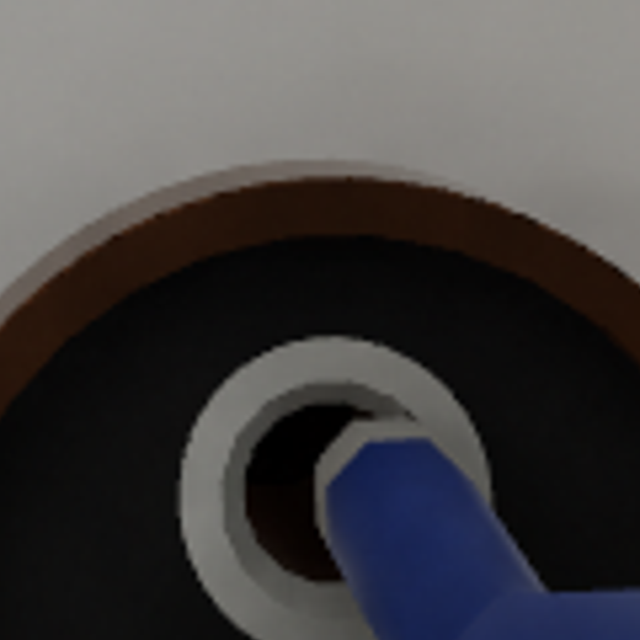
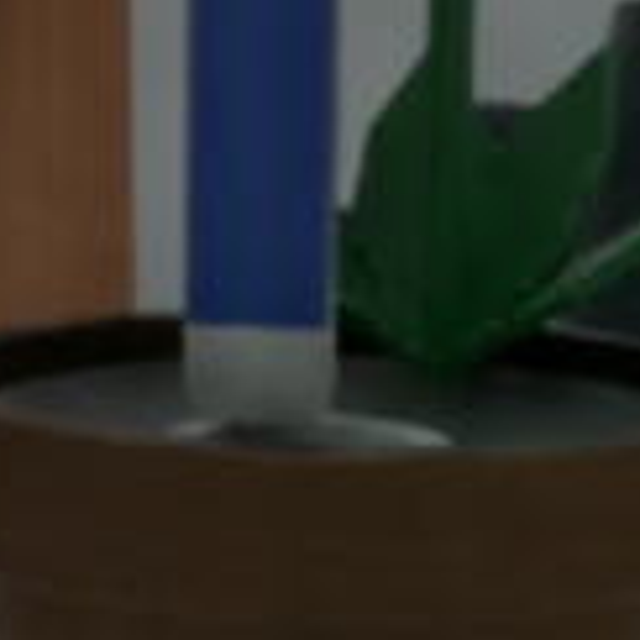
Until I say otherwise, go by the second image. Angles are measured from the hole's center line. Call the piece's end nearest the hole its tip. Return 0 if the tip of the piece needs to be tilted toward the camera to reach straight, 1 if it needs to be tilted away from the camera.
1

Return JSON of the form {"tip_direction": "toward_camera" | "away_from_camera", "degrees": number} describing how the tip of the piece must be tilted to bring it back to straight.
{"tip_direction": "away_from_camera", "degrees": 7}

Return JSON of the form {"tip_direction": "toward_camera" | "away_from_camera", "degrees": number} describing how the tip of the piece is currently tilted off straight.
{"tip_direction": "toward_camera", "degrees": 7}

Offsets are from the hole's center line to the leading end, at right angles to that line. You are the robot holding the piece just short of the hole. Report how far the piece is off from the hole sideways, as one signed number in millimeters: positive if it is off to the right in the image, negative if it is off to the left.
-3 mm

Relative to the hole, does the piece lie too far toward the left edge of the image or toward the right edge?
It lies too far toward the left edge.
